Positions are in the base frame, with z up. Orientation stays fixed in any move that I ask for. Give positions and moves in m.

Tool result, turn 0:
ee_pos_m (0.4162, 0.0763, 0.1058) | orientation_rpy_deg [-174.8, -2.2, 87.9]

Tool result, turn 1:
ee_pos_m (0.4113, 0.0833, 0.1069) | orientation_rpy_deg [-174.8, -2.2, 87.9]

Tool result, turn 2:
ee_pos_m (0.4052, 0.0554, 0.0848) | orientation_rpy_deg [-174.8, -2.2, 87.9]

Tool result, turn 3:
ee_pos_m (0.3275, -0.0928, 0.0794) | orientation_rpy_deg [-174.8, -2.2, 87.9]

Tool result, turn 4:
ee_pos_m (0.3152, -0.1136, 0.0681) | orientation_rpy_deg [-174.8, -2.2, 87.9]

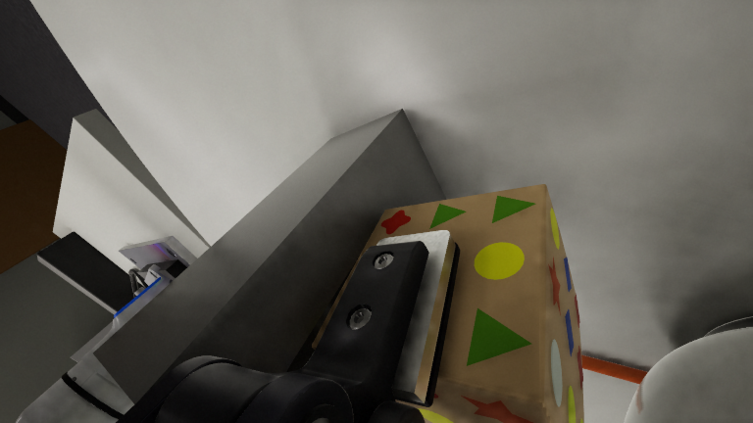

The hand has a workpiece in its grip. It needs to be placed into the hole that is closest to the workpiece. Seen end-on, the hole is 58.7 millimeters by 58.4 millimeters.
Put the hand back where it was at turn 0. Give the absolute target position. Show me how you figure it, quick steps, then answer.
Now at (0.3152, -0.1136, 0.0681)
Move by (0.1010, 0.1899, 0.0377)
x: 0.3152 + 0.1010 = 0.4162
y: -0.1136 + 0.1899 = 0.0763
z: 0.0681 + 0.0377 = 0.1058
Final answer: (0.4162, 0.0763, 0.1058)
